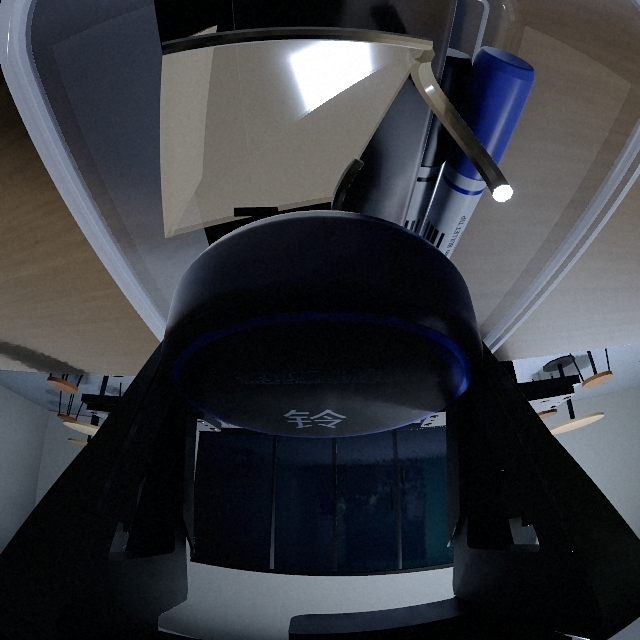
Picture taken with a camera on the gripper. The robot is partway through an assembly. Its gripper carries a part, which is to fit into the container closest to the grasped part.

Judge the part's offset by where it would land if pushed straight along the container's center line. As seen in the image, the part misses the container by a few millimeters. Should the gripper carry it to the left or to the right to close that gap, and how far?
To the right, 5 mm
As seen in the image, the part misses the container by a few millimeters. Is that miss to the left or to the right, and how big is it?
To the left, 5 mm
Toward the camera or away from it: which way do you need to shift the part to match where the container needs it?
Away
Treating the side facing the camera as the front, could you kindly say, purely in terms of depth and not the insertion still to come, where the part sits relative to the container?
In front of it
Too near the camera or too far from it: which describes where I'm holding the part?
Too near the camera.
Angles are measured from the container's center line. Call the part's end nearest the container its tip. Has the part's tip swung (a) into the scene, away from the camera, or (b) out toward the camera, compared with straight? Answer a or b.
a
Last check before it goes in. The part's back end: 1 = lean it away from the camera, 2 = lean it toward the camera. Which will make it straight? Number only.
1
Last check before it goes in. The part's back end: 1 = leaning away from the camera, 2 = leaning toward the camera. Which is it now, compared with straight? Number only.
2
